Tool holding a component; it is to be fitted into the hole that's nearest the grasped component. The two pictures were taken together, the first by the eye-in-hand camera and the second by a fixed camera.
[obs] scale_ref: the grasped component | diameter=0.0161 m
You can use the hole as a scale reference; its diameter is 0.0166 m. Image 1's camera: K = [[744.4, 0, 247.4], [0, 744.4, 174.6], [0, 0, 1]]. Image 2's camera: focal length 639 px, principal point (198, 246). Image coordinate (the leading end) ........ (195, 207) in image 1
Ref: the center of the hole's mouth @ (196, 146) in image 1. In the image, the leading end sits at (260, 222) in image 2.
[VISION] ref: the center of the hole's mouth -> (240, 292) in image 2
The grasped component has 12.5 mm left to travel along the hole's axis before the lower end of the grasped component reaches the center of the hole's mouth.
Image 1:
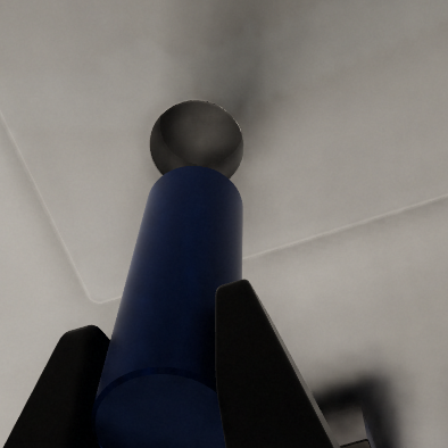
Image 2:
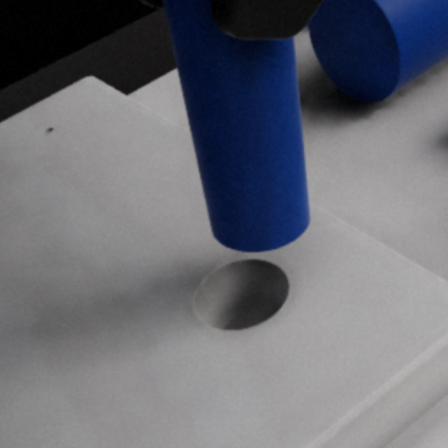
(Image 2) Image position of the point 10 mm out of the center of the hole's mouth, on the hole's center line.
(226, 250)
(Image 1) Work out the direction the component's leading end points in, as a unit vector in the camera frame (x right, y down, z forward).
[0.00, -0.44, 0.90]
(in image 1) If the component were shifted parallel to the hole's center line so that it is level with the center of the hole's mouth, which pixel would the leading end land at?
(200, 181)
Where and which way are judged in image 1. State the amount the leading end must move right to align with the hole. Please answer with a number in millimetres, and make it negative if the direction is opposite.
-2.1
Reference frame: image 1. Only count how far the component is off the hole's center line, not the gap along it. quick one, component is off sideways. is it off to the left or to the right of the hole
to the right
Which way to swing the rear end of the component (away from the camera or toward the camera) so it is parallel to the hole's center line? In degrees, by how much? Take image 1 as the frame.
Toward, 6°
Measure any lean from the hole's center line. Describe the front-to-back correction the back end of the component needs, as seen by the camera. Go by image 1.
Leaning toward the camera
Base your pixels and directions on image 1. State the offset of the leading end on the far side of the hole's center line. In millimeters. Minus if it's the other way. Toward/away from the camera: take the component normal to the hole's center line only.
+6.5
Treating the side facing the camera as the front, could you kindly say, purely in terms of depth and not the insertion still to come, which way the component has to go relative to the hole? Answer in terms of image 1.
Toward the front
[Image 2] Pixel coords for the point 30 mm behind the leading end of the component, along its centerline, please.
(233, 45)
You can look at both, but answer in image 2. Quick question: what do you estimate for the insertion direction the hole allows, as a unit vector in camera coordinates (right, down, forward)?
[0.27, 0.74, 0.62]
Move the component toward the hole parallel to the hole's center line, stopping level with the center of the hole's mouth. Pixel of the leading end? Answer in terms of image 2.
(275, 276)
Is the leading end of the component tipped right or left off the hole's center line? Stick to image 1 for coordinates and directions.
Left
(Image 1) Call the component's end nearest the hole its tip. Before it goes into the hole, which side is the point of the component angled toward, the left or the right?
It's angled toward the left.
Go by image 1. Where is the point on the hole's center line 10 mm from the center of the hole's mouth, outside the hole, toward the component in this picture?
(192, 164)
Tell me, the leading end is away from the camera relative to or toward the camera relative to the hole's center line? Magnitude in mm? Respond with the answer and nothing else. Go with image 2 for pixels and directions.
Away, 1.2 mm
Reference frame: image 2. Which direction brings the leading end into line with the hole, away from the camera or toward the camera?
Toward
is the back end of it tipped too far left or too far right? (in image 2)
right
